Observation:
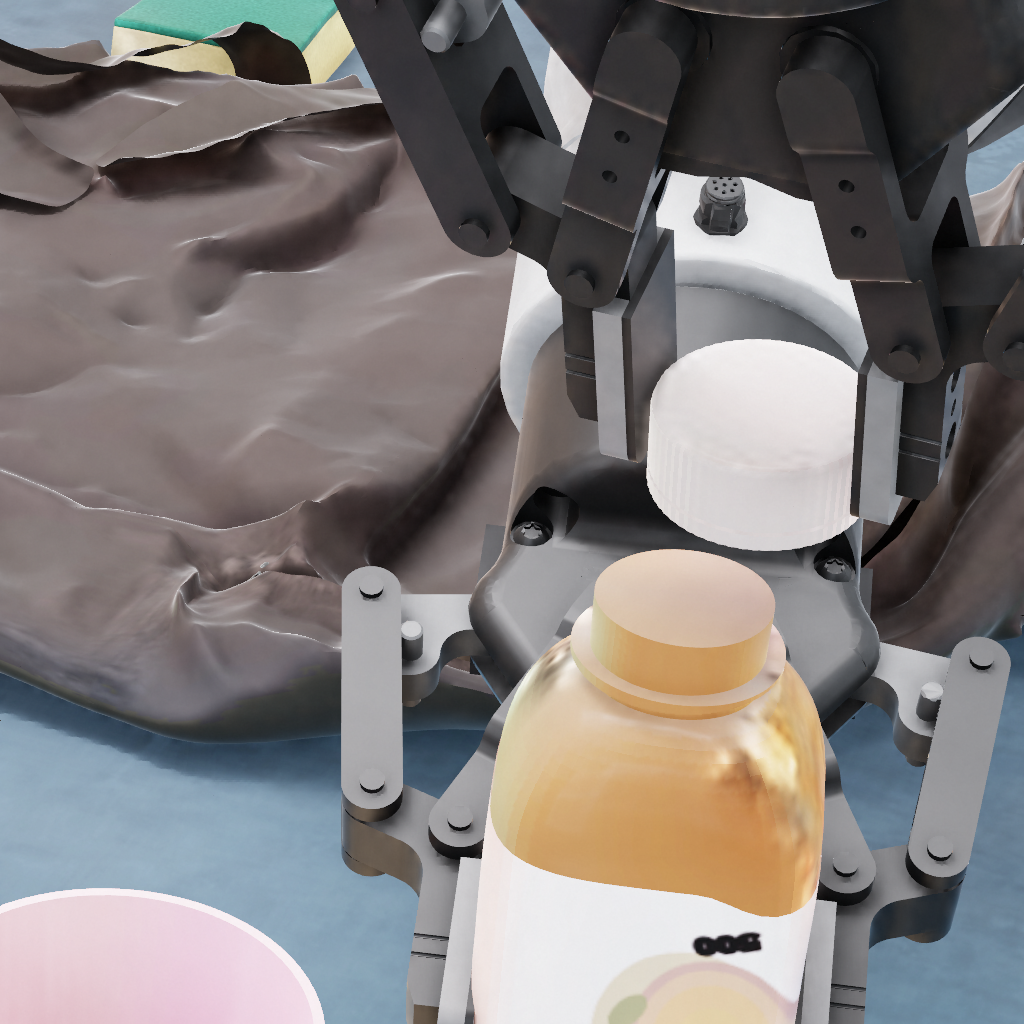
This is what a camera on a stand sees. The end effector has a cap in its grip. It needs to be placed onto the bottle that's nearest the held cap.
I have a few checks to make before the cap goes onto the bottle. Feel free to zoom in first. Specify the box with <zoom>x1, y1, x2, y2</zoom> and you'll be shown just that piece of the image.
<zoom>464, 200, 1024, 760</zoom>
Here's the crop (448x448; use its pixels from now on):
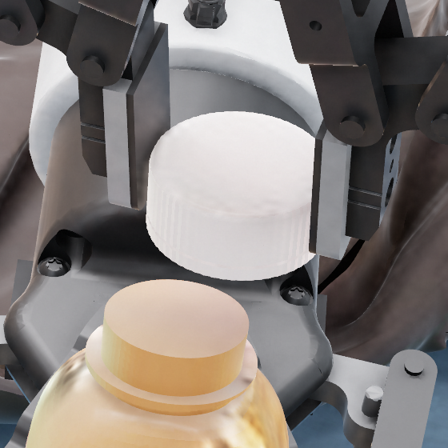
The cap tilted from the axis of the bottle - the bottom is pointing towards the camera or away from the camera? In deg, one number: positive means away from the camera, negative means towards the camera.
+8
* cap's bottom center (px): [235, 224]
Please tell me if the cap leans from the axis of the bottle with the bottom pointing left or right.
right
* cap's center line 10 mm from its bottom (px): [238, 187]
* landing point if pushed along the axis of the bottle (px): [222, 322]
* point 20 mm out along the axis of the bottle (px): [186, 239]
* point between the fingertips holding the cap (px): [238, 184]
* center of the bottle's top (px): [177, 317]
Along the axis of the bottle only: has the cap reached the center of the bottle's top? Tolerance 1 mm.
no
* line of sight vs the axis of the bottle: 58°
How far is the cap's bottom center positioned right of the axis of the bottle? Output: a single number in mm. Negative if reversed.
+10.1
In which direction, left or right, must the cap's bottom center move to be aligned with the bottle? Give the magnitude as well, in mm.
10.1 mm left
